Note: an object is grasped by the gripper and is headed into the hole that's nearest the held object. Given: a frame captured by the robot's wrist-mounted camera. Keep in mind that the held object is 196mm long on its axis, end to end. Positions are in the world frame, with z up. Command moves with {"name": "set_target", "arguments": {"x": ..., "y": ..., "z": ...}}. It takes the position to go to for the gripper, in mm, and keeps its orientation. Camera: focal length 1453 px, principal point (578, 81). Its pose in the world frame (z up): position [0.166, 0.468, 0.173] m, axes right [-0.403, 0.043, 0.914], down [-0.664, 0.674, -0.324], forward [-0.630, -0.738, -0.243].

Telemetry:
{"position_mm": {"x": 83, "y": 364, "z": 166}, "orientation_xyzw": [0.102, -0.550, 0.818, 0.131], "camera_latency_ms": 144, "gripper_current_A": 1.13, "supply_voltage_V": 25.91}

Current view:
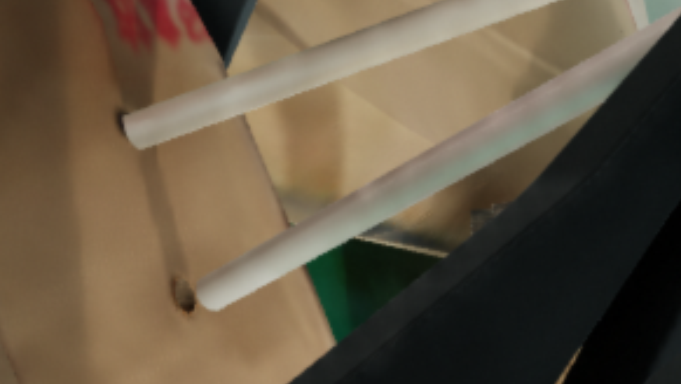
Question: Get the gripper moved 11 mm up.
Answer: {"name": "set_target", "arguments": {"x": 83, "y": 364, "z": 177}}
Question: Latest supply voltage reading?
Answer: 25.91 V
